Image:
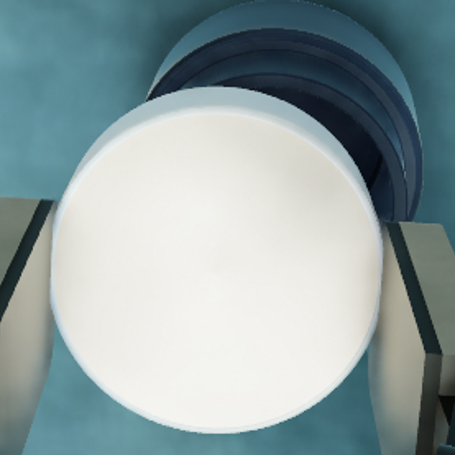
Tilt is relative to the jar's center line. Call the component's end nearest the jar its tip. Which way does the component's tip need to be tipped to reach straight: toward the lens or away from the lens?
Toward the lens, by 7.6°.
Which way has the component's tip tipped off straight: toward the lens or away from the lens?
Away from the lens, by 7.6°.
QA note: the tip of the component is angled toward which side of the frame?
Left
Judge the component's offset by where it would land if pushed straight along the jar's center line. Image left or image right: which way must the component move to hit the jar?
Image right
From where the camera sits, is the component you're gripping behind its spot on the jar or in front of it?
Behind
